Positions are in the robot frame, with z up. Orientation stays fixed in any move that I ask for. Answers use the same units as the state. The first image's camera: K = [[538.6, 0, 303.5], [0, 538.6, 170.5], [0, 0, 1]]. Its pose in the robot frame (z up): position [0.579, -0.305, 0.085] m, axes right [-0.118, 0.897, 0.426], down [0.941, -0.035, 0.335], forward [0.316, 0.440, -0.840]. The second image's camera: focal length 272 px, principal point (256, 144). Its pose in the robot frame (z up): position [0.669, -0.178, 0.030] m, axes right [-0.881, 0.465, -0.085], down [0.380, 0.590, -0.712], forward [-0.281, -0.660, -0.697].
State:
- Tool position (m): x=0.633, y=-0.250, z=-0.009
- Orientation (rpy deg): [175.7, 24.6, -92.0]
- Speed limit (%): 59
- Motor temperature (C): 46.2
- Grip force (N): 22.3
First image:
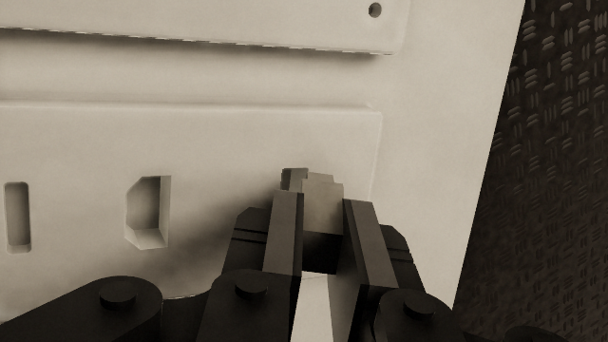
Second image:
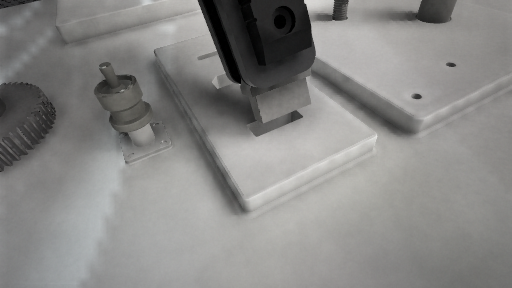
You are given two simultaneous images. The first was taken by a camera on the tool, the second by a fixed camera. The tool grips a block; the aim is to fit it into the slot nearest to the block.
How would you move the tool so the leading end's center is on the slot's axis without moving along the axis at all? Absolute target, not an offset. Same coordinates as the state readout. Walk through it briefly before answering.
Now at x=0.633, y=-0.250, z=-0.009
Move by x=0.001, y=-0.004, z=0.000
x: 0.633 + 0.001 = 0.634
y: -0.250 - 0.004 = -0.254
z: -0.009 + 0.000 = -0.009
=> x=0.634, y=-0.254, z=-0.009
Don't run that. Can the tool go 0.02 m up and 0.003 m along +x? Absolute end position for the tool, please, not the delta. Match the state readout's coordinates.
x=0.636, y=-0.250, z=0.011
